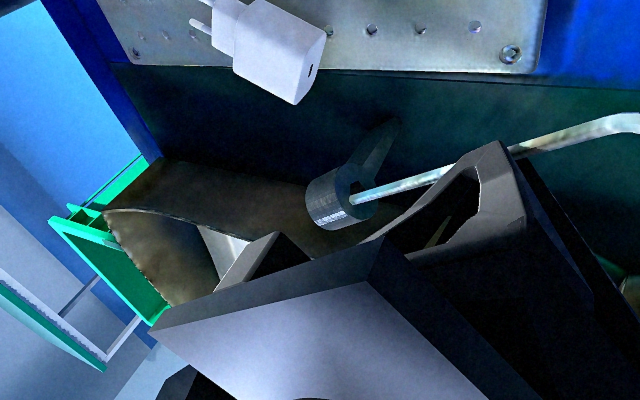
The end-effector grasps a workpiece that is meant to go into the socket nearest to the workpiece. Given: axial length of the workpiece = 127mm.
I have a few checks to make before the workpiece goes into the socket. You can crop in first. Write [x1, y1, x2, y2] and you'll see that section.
[320, 150, 420, 250]
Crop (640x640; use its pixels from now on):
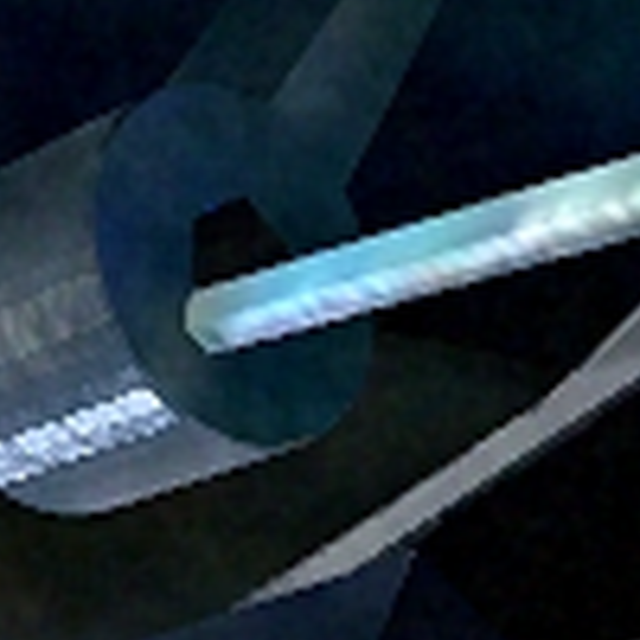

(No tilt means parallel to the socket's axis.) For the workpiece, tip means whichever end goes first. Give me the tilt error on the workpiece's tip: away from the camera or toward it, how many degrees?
Away from the camera, 7°

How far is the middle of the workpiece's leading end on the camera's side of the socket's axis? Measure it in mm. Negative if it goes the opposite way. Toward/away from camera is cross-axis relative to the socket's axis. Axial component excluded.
+6.6

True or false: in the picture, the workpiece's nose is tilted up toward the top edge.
True

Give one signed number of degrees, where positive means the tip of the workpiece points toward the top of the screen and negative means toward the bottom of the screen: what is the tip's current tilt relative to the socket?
3

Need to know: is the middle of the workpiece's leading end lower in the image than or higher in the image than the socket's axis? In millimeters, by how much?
lower, 3.4 mm

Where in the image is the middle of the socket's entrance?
[240, 262]

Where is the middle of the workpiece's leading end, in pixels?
[212, 319]

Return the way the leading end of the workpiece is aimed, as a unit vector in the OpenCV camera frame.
[-0.53, 0.17, 0.83]

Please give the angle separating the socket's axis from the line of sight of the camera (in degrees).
46 deg

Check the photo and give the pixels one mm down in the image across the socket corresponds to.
12.5

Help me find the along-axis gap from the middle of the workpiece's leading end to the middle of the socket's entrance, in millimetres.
1.3 mm

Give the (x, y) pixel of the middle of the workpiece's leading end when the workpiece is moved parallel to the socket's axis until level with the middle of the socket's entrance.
[202, 323]

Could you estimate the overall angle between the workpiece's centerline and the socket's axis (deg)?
8 deg
